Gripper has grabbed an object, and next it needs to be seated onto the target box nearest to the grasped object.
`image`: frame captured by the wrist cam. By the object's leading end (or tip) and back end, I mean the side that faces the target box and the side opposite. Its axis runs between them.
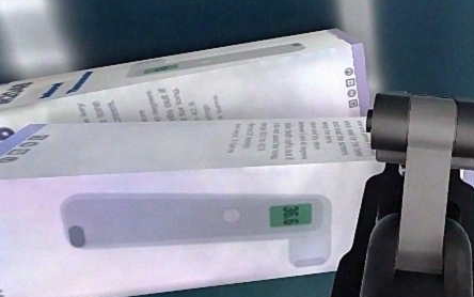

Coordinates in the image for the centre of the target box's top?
x=201, y=121

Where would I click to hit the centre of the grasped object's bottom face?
x=262, y=167

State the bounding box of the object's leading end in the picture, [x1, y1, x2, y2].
[26, 115, 441, 229]

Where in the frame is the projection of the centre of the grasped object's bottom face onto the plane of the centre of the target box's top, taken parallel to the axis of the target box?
x=255, y=143

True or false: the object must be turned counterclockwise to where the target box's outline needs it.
True

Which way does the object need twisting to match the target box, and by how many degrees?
Counterclockwise, 9.7°

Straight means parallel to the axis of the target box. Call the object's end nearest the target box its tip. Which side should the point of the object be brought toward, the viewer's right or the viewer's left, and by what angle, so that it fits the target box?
The viewer's left, 9.9°

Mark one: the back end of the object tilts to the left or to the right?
left

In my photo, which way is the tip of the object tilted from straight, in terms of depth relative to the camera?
Away from the camera

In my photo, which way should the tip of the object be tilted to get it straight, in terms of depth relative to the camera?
Toward the camera

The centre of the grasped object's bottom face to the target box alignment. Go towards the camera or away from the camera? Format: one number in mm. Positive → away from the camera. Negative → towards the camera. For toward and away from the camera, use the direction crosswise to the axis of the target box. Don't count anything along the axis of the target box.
-17

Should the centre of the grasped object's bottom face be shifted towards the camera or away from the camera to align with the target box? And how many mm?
17 mm towards

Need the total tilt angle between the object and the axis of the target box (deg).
10.2
